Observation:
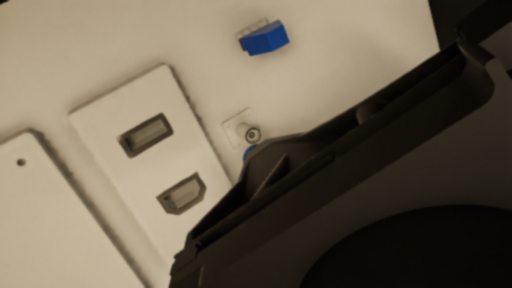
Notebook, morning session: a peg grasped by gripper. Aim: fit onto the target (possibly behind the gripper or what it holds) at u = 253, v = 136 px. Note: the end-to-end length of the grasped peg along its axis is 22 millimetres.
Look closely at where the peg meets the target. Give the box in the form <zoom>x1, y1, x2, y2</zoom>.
<zoom>200, 100, 300, 200</zoom>
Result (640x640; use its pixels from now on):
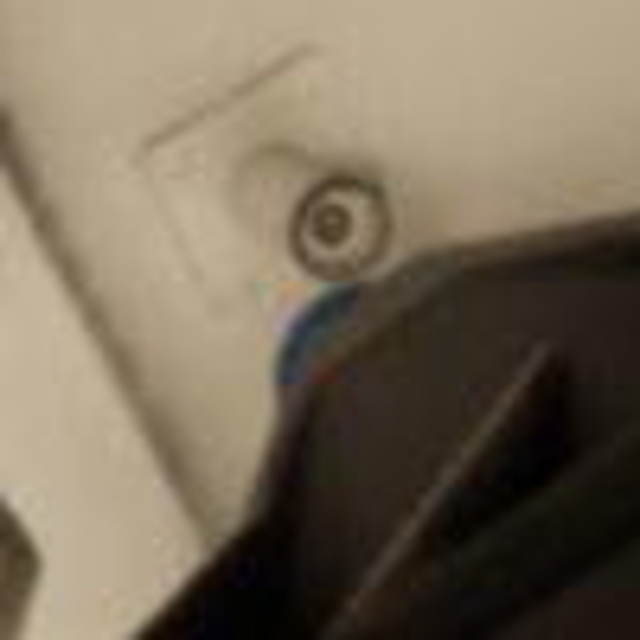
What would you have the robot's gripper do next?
Tilt the peg's back end 5 degrees right, pivoting on its leading end. Shift the peg 4 mm right and 8 mm toward the top of the picture. Then slide it straight on.
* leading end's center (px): (365, 374)
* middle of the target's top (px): (342, 230)
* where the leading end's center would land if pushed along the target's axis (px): (297, 327)
